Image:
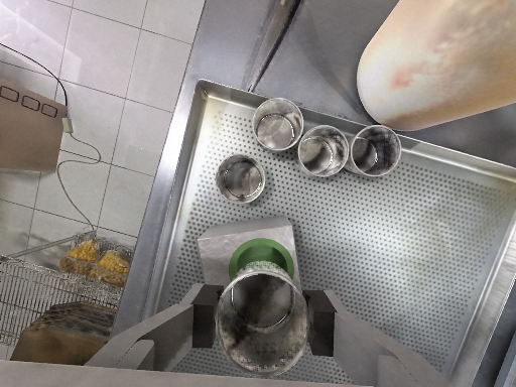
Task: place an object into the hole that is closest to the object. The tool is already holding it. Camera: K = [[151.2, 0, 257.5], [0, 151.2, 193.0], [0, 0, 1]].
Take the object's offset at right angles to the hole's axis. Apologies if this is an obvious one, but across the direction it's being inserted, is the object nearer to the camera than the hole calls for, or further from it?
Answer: nearer
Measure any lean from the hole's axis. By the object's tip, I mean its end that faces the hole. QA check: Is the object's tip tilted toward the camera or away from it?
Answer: The tip is tilted 12° away from the camera.
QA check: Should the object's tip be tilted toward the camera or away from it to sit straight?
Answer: The tip should be tilted 12° toward the camera.
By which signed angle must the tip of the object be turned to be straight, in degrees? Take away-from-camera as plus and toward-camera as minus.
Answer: -12°
